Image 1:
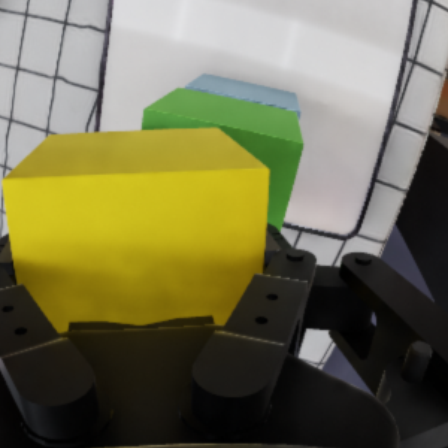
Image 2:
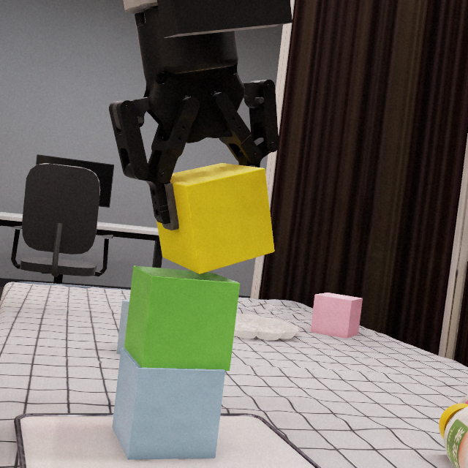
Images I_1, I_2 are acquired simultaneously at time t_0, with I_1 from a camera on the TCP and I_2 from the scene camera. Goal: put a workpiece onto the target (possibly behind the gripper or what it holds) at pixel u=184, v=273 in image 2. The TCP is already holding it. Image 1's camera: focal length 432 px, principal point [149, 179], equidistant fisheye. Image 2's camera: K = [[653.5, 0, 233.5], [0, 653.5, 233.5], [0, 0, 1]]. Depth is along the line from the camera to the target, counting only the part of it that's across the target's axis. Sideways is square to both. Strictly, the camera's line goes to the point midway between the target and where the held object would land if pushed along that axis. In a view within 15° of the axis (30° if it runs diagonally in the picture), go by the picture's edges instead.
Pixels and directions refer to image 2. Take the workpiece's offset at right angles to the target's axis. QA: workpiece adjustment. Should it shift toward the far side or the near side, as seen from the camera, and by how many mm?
Near side, 13.8 mm
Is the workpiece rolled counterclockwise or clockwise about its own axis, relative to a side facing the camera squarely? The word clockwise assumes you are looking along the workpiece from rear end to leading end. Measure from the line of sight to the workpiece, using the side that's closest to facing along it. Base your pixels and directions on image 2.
counterclockwise
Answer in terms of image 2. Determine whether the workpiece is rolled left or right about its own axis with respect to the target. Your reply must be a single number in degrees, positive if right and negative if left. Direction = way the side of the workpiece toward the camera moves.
10
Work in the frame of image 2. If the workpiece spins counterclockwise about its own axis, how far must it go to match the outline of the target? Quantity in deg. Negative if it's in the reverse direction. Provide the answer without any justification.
-10
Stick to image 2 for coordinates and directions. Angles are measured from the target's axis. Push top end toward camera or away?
away
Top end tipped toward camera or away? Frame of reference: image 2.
toward
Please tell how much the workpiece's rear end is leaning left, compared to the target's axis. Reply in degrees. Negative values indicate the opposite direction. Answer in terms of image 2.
14
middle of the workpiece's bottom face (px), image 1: [136, 211]
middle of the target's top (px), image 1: [208, 199]
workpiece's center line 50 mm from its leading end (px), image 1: [139, 262]
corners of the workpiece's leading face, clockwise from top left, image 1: [48, 134], [218, 127], [215, 277], [64, 284]
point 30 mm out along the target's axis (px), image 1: [197, 228]
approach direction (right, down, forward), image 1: [0.27, -0.33, 0.90]
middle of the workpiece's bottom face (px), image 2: [217, 254]
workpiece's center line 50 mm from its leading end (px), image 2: [209, 197]
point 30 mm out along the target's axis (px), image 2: [188, 237]
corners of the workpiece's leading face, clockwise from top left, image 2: [161, 257], [232, 238], [275, 252], [199, 274]
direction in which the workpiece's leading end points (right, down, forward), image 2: [0.13, 0.96, 0.25]
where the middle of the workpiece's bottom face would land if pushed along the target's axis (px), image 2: [214, 275]
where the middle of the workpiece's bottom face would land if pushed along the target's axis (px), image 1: [147, 196]
